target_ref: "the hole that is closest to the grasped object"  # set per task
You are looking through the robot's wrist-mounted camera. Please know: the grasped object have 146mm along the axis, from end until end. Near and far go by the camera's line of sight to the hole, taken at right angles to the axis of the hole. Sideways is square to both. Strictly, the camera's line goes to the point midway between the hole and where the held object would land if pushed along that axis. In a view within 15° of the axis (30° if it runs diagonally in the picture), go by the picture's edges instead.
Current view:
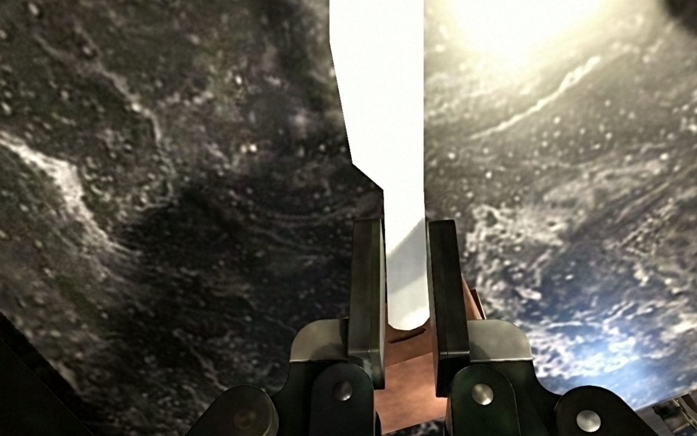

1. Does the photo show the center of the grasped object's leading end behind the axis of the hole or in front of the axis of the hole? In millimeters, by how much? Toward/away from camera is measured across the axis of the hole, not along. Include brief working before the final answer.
Leading end at (409, 327), hole at (406, 336)
Gap along the axis ≈ 7.8 mm
Pushed straight in, it lands at (417, 339)
Its miss has a component of 9.0 px toward the viewer
Scale that way ≈ 2.55 px/mm
Offset = 9.0 / 2.55 = 3.5 mm
Answer: in front, 3.5 mm
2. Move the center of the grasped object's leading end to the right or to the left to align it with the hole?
left
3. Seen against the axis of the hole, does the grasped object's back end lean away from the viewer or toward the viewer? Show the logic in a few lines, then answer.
Leading end at (409, 327)
50 mm back along its center line: (401, 235)
If it were straight, that would be at (348, 229)
The difference has a component of 27.3 px toward the viewer
At about 2.73 px/mm, that's 27.3 / 2.73 = 10.0 mm
Its back end leans asin(10.0 / 50) = 12° that way, so its leading end points away from the viewer
Answer: toward
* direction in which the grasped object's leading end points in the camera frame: [0.13, 0.61, 0.78]
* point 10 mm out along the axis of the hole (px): (396, 320)
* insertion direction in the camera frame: [0.39, 0.64, 0.66]
